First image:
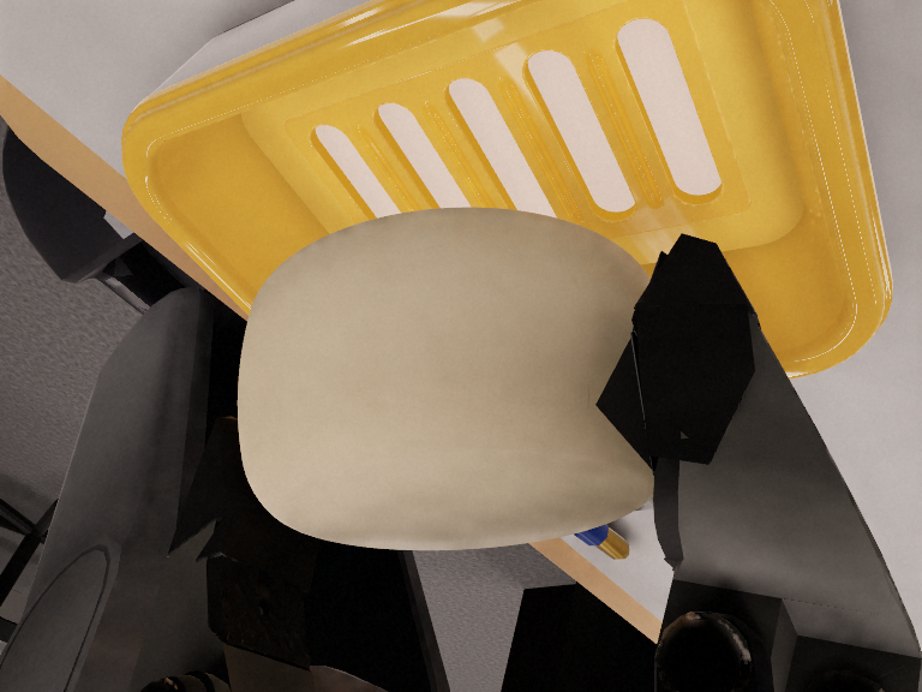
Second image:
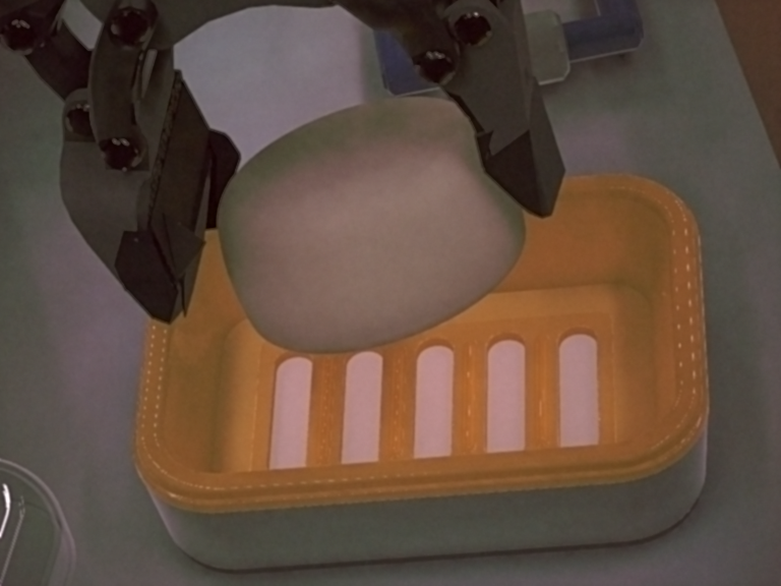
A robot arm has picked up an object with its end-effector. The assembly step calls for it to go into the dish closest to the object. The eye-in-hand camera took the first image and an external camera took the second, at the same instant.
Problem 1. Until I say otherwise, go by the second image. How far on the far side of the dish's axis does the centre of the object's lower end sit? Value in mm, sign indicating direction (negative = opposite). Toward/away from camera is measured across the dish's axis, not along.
-2.6
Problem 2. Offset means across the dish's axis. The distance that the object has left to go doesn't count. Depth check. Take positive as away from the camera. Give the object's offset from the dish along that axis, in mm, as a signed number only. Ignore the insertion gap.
-2.6
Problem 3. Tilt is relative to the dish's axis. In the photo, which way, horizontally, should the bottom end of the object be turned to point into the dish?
Left
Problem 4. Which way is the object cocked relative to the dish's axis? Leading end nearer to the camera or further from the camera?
Nearer
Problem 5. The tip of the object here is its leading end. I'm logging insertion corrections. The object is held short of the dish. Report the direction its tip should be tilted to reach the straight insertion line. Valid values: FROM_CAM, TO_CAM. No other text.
FROM_CAM
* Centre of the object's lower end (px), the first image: (453, 315)
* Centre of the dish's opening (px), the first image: (472, 256)
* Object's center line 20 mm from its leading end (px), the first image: (460, 428)
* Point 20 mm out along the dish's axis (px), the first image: (443, 340)
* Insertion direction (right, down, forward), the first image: [0.26, -0.78, 0.57]
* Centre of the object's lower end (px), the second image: (391, 282)
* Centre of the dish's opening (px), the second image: (417, 324)
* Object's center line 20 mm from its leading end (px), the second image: (363, 206)
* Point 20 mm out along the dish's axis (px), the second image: (404, 264)
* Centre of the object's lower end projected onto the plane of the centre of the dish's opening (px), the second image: (403, 335)
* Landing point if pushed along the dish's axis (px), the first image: (480, 241)
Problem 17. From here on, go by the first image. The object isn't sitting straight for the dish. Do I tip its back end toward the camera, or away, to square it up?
Toward
